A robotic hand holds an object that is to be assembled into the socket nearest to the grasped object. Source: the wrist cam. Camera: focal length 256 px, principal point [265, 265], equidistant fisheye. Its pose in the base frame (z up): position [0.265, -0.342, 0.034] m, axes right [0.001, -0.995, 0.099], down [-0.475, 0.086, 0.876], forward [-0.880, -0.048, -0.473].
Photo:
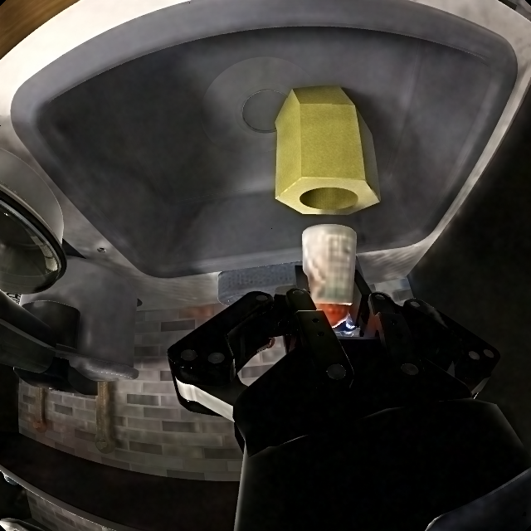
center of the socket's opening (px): [328, 199]
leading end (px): [329, 231]
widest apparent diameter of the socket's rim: 59 px
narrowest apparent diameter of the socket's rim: 22 px
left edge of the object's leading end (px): [303, 231]
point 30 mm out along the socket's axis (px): [329, 246]
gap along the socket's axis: 18 mm
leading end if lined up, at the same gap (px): [329, 227]
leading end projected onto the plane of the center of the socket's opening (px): [328, 205]
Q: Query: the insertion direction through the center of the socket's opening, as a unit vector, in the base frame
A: [0.36, -0.13, -0.92]
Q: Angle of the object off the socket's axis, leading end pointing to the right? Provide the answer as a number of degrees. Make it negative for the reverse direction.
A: 1
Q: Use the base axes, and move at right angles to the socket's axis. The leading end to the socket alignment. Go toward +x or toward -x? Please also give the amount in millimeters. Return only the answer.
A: 10 mm +x
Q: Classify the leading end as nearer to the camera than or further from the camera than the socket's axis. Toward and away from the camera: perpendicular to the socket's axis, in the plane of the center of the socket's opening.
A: further
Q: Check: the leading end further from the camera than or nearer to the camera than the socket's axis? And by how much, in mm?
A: 11 mm further
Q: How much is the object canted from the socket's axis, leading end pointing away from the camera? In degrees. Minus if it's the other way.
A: 3
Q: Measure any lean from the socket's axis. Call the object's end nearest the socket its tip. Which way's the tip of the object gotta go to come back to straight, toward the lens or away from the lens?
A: Toward
